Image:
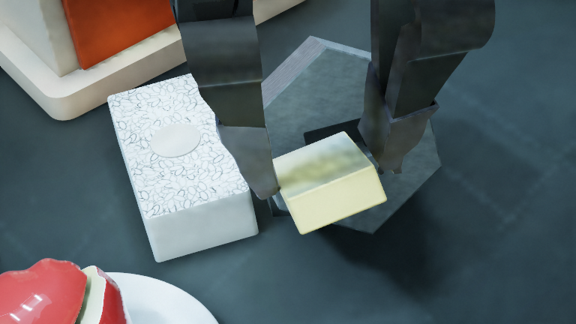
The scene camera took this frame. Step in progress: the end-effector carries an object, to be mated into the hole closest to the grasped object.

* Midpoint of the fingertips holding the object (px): (319, 172)
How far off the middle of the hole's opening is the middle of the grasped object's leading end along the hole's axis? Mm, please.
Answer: Unclear from nearly end-on: about 0 to 26 mm. A side view would settle it.
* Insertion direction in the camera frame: [-0.09, -0.13, 0.99]
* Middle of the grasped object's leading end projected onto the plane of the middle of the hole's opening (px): (308, 156)
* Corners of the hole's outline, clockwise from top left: (302, 132), (386, 111), (396, 149), (312, 171)
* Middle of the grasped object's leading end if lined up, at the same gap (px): (354, 145)
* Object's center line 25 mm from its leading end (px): (319, 173)
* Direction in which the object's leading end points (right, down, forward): [-0.08, -0.14, 0.99]
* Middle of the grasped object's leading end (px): (312, 161)
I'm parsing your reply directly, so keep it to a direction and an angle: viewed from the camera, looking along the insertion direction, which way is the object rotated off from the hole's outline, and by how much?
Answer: counterclockwise 7°
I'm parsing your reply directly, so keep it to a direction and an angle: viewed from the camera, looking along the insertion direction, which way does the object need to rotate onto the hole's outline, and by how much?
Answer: clockwise 7°
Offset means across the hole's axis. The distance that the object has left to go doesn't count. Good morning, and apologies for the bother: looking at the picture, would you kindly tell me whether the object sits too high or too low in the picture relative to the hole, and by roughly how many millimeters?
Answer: Too low, by 4.8 mm
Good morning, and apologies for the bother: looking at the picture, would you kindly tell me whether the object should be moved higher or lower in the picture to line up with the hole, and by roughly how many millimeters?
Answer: Higher, by 4.8 mm
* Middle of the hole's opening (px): (349, 141)
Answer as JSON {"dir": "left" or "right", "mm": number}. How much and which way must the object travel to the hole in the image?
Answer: {"dir": "right", "mm": 12.9}
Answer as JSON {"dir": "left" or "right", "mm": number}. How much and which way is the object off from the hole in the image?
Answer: {"dir": "left", "mm": 12.9}
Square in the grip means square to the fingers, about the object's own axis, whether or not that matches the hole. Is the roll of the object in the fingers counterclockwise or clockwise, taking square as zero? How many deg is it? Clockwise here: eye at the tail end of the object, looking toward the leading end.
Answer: 14° counterclockwise
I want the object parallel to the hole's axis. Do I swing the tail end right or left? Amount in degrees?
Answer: 1° right
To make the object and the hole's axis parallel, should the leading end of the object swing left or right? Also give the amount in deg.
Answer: 1° left
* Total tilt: 1°
